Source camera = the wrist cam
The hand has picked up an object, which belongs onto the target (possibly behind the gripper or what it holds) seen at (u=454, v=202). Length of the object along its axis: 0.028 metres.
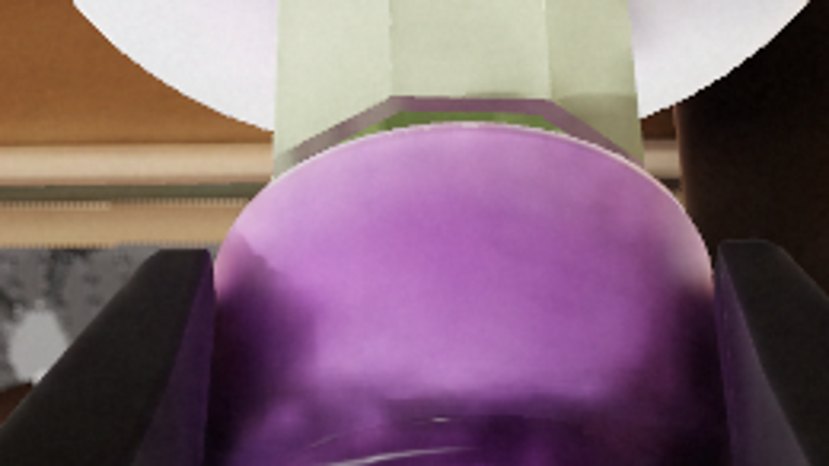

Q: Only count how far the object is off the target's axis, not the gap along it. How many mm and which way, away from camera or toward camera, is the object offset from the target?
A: 1.6 mm toward the camera.

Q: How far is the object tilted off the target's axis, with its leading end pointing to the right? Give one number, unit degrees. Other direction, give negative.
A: 0

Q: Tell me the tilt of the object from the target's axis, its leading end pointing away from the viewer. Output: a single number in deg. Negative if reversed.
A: 7

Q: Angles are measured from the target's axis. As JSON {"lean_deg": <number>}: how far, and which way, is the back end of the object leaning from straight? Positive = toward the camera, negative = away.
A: {"lean_deg": 7}
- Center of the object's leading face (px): (460, 279)
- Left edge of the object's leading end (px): (211, 287)
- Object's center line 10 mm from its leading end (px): (465, 433)
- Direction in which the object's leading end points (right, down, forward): [-0.03, -0.68, 0.74]
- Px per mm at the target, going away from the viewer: 9.5
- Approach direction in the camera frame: [-0.03, -0.76, 0.65]
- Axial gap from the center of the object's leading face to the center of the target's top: 0.60 cm
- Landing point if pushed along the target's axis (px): (458, 187)
